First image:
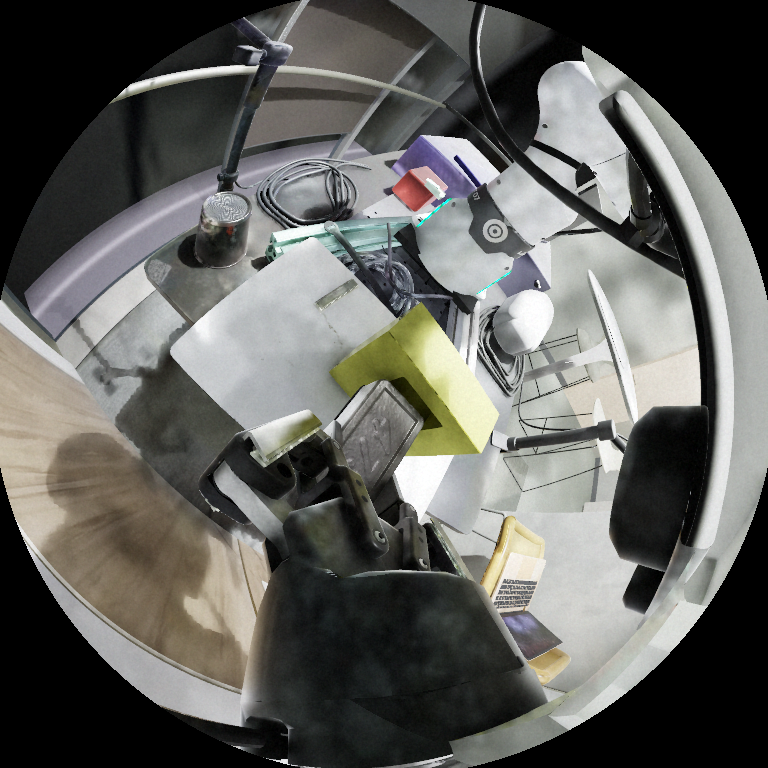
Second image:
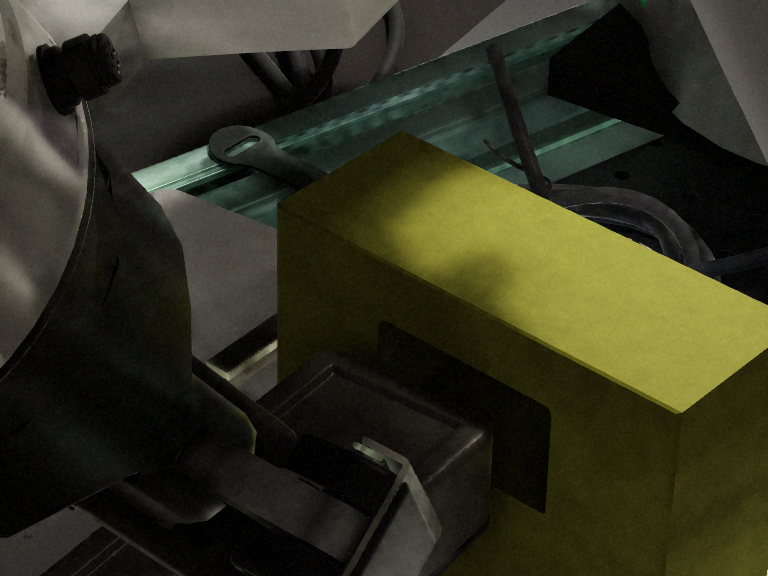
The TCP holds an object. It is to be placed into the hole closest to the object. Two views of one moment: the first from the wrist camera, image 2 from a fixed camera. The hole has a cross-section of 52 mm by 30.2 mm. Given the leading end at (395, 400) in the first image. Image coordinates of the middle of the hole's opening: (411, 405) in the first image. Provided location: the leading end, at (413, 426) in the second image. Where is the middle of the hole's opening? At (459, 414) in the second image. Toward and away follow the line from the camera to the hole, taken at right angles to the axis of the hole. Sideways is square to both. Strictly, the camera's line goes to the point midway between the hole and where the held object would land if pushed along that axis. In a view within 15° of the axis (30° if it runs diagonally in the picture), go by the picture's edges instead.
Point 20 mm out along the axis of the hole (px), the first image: (397, 423)
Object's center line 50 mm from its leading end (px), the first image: (359, 451)
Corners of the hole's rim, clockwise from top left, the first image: (380, 384), (403, 375), (443, 427), (418, 430)
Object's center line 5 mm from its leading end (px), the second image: (400, 438)
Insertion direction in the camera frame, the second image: [0.66, -0.42, 0.62]
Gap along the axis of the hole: 3.8 mm
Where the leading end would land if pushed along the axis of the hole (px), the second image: (423, 419)
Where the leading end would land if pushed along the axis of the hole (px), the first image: (397, 397)

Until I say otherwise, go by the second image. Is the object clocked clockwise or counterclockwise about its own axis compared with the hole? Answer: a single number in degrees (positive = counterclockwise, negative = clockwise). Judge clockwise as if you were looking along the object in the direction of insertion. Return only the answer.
0

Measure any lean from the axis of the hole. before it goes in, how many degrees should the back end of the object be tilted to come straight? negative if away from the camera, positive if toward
-2°

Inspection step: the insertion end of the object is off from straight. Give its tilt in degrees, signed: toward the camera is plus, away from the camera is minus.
-2°

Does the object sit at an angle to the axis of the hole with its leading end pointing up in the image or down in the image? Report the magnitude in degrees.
Up, 5 degrees

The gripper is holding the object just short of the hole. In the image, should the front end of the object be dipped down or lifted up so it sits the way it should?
down

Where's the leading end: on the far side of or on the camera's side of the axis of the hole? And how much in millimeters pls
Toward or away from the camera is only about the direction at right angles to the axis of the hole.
Far side, 12.0 mm

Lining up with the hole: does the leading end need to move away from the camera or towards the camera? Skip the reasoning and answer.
Towards

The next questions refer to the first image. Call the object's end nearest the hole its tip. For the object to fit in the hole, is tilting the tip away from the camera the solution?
Yes

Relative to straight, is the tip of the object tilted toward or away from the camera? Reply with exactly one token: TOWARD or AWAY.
TOWARD
